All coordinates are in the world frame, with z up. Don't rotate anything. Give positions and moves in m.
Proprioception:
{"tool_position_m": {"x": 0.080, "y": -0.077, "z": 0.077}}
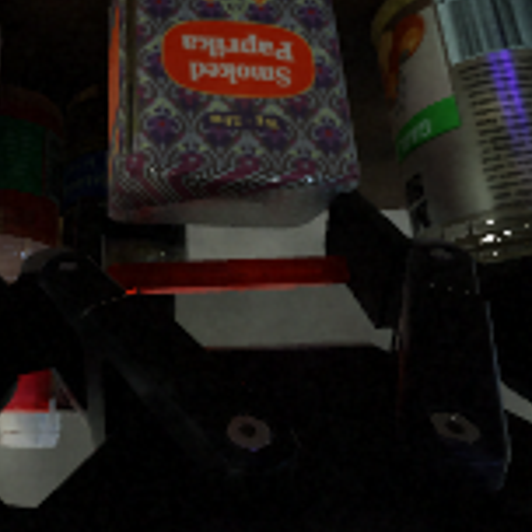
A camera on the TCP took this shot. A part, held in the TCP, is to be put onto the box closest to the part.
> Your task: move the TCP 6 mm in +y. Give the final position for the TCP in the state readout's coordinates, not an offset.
{"x": 0.080, "y": -0.071, "z": 0.077}
